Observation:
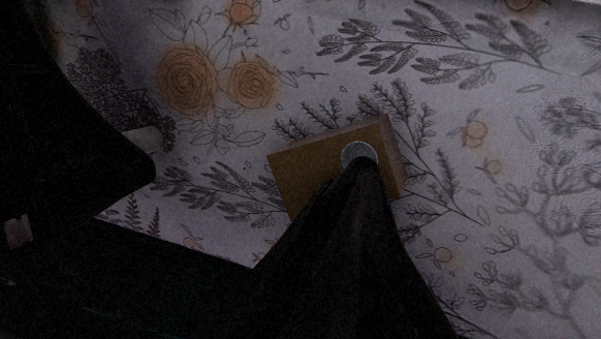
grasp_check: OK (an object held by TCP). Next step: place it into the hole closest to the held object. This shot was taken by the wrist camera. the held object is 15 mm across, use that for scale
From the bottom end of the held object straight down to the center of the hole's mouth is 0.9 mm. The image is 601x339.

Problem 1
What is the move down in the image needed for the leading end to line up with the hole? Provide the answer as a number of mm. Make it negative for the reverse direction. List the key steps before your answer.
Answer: Leading end at [363, 171], hole at [359, 159]
Gap along the axis ≈ 0.9 mm
Pushed straight in, it lands at [364, 171]
Its miss has a component of 11.1 px down in the image
Scale that way ≈ 2.16 px/mm
Offset = 11.1 / 2.16 = 5.1 mm
Answer: -5.1

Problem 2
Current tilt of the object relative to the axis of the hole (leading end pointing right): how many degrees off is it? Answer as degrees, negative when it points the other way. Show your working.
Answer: Leading end at [363, 171]
30 mm back along its center line: [341, 204]
If it were straight, that would be at [345, 197]
The difference has a component of 4.8 px left
At about 2.66 px/mm, that's 4.8 / 2.66 = 1.8 mm
Its rear end leans asin(1.8 / 30) = 3° that way, so its leading end points right
Answer: 3

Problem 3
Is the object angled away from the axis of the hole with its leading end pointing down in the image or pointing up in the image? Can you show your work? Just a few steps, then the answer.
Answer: Leading end at [363, 171]
30 mm back along its center line: [341, 204]
If it were straight, that would be at [345, 197]
The difference has a component of 7.8 px down in the image
At about 2.57 px/mm, that's 7.8 / 2.57 = 3.0 mm
Its rear end leans asin(3.0 / 30) = 6° that way, so its leading end points up in the image
Answer: up

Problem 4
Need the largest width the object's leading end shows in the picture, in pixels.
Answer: 34 px

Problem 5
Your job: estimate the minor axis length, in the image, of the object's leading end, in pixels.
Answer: 29 px

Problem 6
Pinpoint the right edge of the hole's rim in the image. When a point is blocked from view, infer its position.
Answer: [376, 160]

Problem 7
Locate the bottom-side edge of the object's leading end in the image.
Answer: [364, 187]

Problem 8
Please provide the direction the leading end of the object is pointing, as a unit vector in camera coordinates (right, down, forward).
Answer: [0.30, -0.31, 0.90]

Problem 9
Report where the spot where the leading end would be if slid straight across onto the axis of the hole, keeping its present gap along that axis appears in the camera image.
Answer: [358, 160]

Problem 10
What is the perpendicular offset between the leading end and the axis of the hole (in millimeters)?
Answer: 5.7 mm
